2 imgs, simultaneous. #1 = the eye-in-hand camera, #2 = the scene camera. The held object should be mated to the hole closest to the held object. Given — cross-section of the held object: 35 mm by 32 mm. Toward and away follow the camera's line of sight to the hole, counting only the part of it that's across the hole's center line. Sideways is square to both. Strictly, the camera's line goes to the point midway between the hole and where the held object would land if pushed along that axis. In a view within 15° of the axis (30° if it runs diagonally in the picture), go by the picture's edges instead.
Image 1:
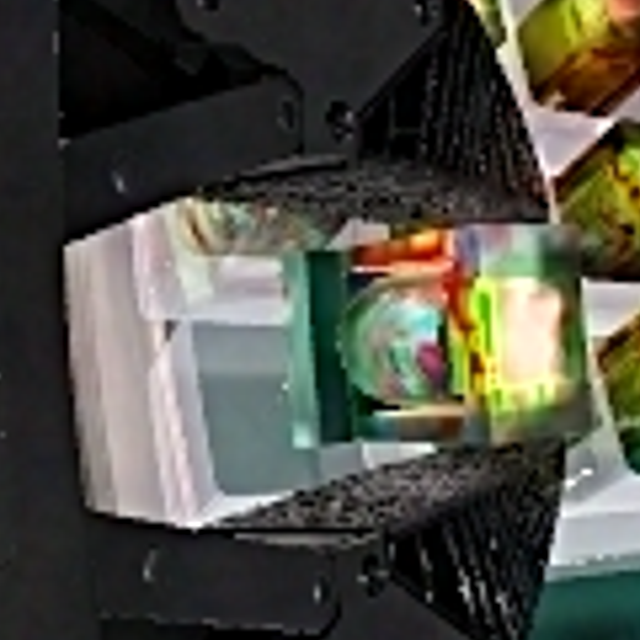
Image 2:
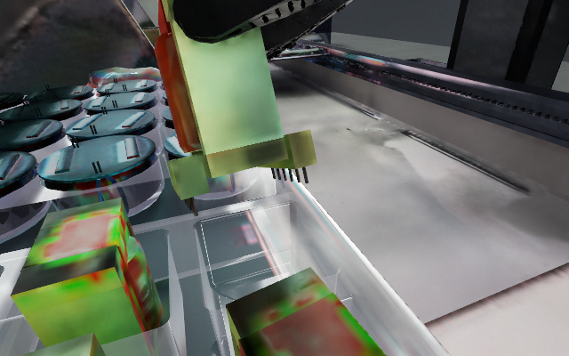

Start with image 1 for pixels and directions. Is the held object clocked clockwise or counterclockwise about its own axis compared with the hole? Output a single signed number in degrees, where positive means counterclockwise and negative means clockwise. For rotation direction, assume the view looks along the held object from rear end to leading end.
7
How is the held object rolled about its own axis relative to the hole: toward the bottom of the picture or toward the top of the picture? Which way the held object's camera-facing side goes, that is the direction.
down
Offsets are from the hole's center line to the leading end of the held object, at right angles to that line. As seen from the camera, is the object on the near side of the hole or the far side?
far
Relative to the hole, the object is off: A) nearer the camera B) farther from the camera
B
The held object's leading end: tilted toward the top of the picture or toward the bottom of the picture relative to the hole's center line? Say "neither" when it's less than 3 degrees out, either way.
up
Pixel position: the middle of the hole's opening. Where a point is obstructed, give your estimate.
[295, 391]
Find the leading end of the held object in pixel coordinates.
[357, 342]
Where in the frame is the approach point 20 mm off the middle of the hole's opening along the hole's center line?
[338, 345]
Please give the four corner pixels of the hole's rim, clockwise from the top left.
[185, 290], [367, 299], [407, 487], [216, 497]
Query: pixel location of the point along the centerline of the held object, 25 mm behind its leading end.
[434, 337]
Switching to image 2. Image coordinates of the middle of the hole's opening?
[260, 243]
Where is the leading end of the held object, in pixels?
[242, 193]
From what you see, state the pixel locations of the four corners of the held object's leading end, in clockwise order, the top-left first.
[185, 203], [275, 178], [309, 183], [194, 216]
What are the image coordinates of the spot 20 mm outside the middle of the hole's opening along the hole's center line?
[255, 192]
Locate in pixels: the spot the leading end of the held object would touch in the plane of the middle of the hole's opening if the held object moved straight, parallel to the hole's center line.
[249, 247]
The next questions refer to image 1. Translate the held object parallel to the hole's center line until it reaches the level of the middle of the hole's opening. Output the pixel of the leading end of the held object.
[313, 389]
